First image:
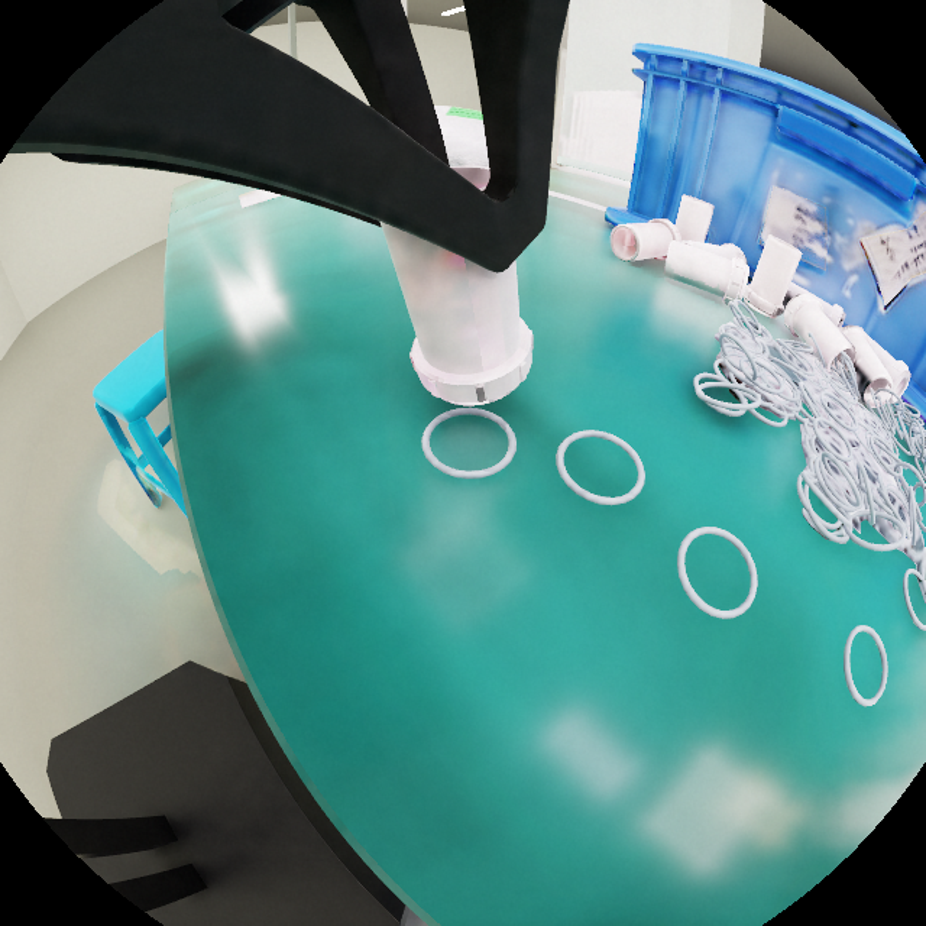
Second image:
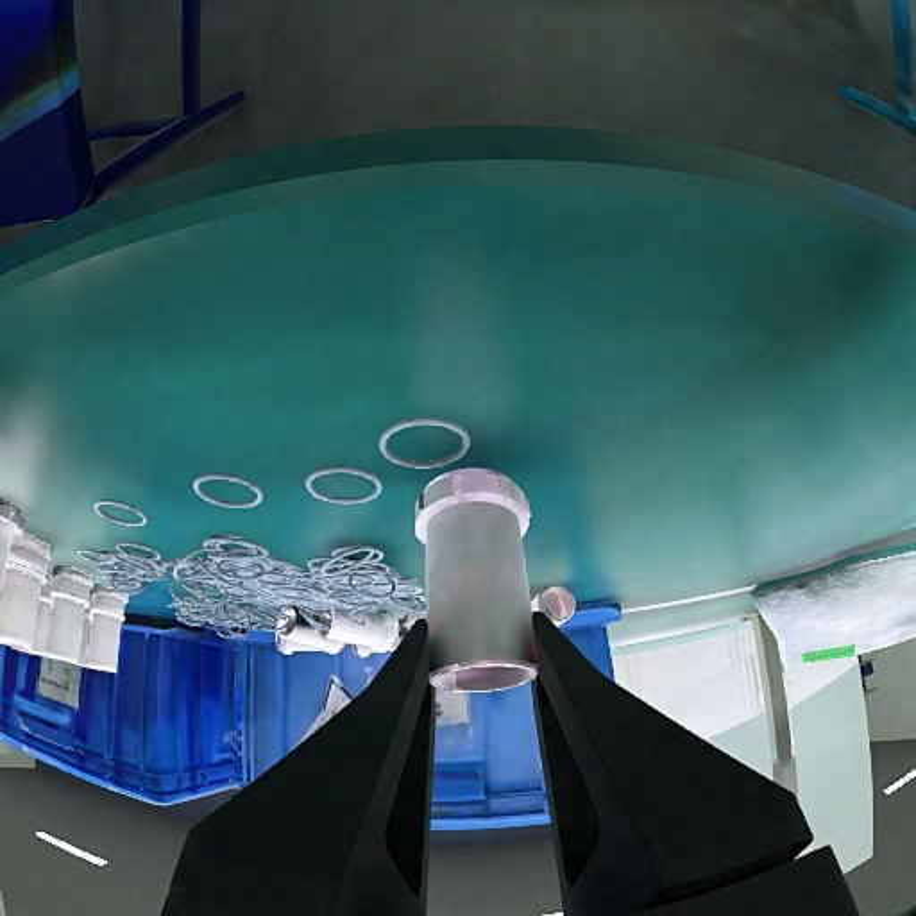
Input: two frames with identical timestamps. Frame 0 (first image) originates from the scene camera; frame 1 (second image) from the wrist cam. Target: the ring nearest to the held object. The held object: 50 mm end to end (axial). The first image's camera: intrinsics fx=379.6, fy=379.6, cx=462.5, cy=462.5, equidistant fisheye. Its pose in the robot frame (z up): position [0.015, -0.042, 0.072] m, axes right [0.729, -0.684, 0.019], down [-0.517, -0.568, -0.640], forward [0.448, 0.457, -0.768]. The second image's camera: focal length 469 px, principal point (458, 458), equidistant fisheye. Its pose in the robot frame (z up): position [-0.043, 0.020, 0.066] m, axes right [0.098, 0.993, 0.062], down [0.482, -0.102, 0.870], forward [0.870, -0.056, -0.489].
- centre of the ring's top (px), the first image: (469, 438)
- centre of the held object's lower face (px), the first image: (475, 368)
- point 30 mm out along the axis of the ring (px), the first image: (474, 336)
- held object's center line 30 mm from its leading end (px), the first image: (457, 271)
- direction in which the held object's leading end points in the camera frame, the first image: [0.15, 0.51, 0.85]
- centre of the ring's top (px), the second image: (424, 447)
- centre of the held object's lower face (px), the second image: (470, 498)
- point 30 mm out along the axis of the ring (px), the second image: (428, 556)
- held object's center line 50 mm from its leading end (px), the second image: (483, 678)
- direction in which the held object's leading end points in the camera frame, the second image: [-0.04, -0.74, 0.67]
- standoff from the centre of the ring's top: 10.5 mm
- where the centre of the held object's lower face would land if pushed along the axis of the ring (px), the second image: (467, 464)
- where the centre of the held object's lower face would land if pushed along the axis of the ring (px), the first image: (474, 398)
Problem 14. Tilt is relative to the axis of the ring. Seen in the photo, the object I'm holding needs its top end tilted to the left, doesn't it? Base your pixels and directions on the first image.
No
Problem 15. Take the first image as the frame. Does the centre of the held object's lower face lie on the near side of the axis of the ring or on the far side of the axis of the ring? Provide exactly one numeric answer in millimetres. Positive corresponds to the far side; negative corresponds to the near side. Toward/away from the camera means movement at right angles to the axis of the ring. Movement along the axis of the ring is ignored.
15.7
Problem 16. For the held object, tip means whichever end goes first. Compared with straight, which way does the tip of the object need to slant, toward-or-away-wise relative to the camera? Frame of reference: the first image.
Toward the camera
